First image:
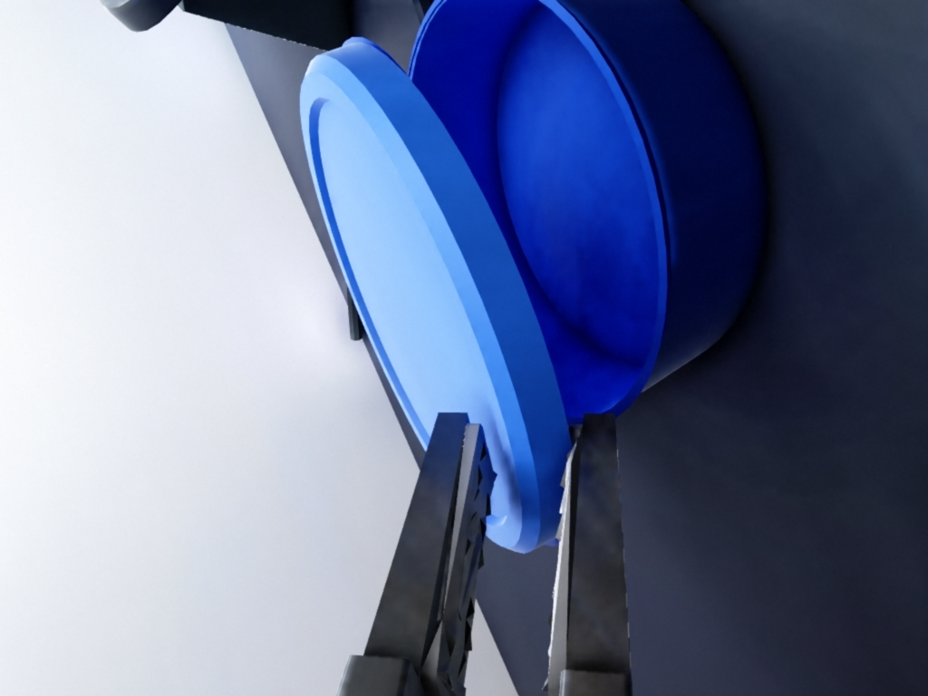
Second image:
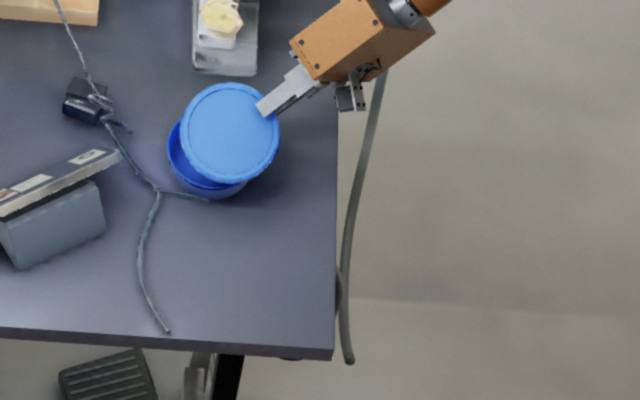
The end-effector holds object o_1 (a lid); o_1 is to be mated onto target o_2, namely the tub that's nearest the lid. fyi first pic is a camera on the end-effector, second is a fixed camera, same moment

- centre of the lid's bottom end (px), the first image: (442, 301)
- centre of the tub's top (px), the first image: (511, 209)
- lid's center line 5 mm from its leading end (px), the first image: (417, 312)
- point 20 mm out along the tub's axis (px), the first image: (423, 236)
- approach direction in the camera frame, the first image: [0.86, -0.32, 0.41]
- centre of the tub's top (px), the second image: (213, 147)
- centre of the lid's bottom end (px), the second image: (229, 134)
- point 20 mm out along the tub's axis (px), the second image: (214, 136)
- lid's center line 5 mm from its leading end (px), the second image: (230, 132)
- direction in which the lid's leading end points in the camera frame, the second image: [-0.12, 0.32, 0.94]
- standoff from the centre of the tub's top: 23.0 mm
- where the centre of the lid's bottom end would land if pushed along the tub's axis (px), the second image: (227, 146)
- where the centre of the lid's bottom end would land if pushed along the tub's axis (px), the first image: (545, 266)
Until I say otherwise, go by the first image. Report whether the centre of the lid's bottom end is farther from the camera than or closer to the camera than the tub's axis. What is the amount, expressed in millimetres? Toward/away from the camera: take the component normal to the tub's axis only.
closer, 5.9 mm
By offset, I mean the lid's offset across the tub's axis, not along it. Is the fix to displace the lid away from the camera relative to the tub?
Yes
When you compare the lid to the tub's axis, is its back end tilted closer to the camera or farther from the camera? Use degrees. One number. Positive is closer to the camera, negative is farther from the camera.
-10
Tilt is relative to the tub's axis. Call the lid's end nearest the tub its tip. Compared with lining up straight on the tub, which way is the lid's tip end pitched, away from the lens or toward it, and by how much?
Toward the lens, 10°
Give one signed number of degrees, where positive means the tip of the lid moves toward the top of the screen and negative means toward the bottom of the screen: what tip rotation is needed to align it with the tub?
-4
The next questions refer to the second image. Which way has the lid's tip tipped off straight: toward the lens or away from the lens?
Away from the lens, by 11°.
